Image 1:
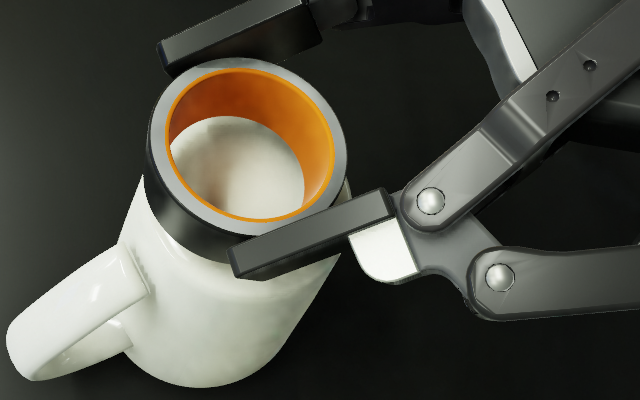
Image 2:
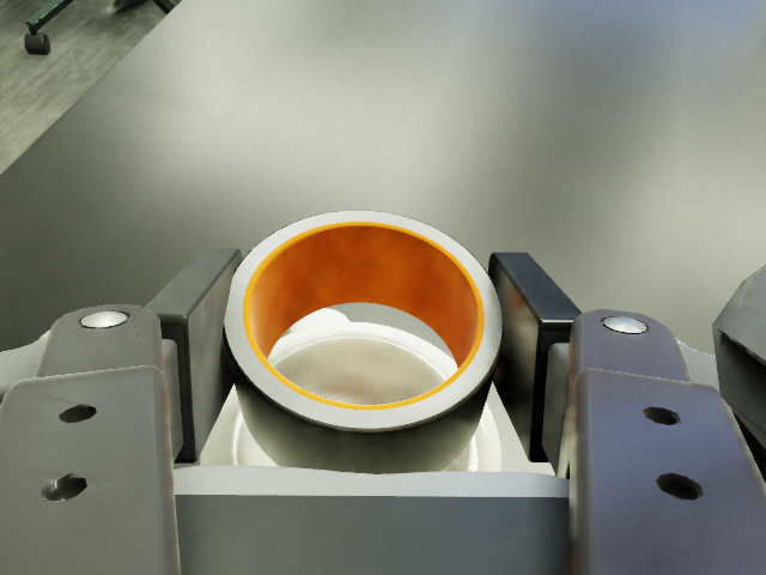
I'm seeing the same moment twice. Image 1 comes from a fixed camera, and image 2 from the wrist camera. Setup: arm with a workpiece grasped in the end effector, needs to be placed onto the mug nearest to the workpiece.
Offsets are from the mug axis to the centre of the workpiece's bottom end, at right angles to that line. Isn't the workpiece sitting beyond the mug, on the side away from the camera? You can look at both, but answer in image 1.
No
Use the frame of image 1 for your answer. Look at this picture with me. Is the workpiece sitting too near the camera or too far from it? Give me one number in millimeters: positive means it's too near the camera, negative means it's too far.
+4 mm
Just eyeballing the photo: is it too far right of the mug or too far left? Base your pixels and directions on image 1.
It's too far left.
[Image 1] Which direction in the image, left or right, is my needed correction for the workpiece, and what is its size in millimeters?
Right, 6 mm
